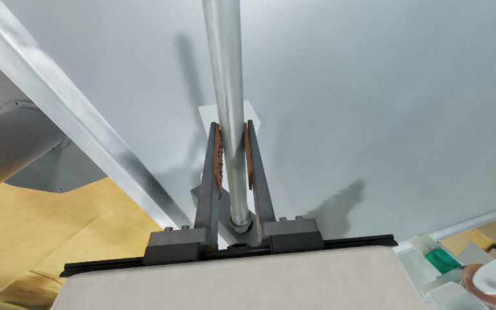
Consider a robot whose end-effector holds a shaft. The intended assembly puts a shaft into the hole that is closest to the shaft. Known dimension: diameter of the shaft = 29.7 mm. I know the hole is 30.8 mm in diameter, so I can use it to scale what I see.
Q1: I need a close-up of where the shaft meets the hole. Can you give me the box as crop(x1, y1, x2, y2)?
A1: crop(170, 170, 290, 290)
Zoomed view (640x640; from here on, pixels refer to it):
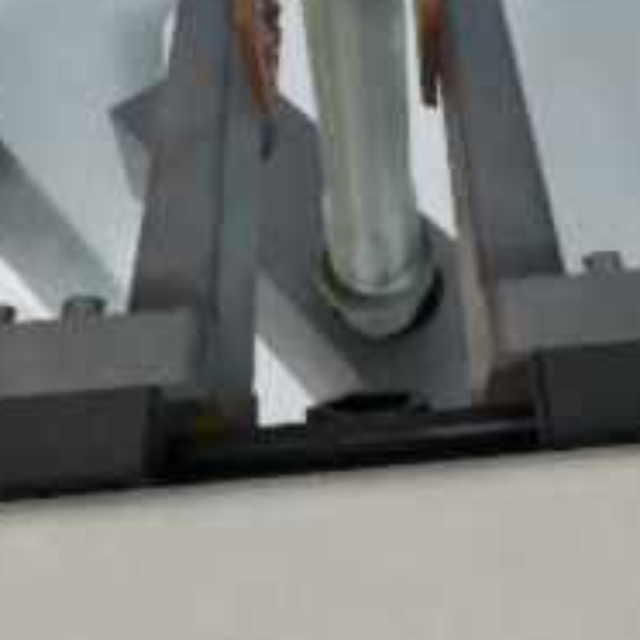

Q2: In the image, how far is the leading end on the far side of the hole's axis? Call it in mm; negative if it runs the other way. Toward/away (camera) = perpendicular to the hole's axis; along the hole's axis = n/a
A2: -5.1

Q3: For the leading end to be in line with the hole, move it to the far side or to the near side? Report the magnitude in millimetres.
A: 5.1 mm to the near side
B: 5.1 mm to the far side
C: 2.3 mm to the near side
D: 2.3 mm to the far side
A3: B

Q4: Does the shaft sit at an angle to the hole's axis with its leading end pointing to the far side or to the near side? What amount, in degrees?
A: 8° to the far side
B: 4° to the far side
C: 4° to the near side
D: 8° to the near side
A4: A

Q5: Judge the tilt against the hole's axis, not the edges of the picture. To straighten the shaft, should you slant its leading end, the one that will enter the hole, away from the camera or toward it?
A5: toward

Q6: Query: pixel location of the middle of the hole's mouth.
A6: (386, 285)

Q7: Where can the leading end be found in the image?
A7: (379, 298)

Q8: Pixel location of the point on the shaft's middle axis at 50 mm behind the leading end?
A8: (369, 193)

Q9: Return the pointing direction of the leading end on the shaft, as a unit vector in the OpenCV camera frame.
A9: [0.02, 0.75, 0.66]

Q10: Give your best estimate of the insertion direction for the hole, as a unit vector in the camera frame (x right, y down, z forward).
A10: [0.02, 0.84, 0.54]

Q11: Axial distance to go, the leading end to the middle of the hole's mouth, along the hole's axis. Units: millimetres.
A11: 1.8 mm

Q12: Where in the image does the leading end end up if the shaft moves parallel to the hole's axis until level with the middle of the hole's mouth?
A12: (379, 302)

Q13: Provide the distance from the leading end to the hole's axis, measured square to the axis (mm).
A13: 5.5 mm
